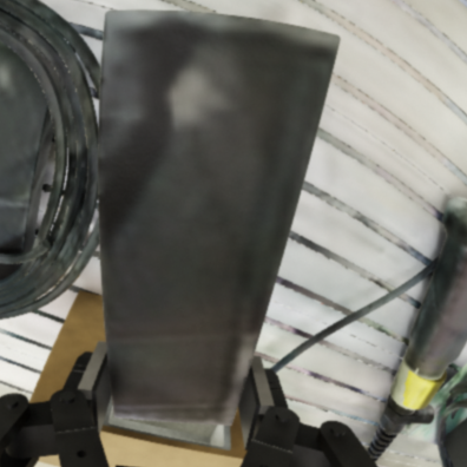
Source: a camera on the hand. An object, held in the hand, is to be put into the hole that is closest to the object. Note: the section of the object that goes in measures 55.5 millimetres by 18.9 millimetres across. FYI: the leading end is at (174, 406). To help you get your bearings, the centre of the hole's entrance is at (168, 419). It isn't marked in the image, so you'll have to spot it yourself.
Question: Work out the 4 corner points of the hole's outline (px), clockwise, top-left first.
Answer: (115, 391), (223, 414), (224, 447), (108, 423)

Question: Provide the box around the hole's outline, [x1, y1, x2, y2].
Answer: [108, 391, 224, 447]

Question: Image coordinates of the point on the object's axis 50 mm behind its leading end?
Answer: (177, 328)

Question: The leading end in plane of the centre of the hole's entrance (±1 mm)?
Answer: No

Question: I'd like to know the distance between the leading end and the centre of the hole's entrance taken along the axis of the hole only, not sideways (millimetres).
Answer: 11.3 mm

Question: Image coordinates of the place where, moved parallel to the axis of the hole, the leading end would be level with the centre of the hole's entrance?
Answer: (168, 420)

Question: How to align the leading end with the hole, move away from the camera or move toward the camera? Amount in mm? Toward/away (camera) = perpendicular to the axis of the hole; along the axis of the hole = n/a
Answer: Away, 0.5 mm

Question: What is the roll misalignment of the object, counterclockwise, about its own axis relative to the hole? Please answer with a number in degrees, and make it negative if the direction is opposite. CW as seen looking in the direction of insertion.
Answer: +1

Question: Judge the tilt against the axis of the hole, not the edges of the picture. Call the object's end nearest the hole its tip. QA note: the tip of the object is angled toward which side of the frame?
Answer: Right

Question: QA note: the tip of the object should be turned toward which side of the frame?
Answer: Left

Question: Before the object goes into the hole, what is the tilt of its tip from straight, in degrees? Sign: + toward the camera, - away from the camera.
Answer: -8°

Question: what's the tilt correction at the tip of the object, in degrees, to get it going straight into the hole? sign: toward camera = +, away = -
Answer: +8°
